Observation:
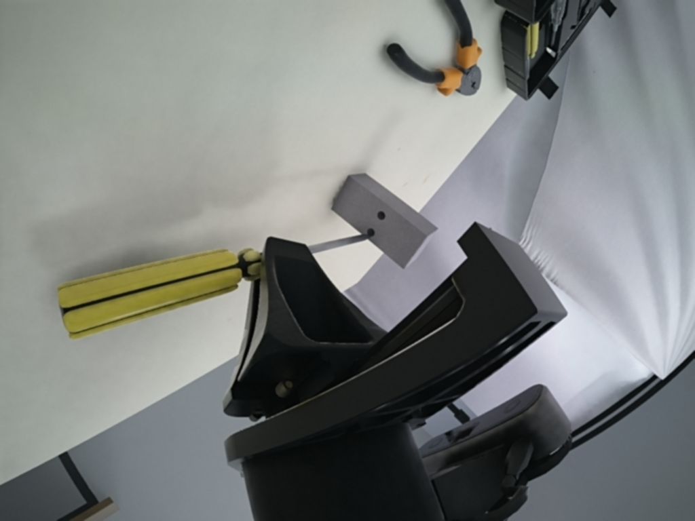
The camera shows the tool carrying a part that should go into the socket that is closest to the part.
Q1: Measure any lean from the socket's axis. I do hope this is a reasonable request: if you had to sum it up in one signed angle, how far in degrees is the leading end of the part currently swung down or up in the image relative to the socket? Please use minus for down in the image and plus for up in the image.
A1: -6.8°

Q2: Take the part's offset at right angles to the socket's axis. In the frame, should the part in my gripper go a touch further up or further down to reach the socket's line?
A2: up

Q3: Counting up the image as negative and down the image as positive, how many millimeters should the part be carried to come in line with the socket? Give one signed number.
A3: -2 mm

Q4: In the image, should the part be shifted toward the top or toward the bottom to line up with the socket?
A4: Toward the top
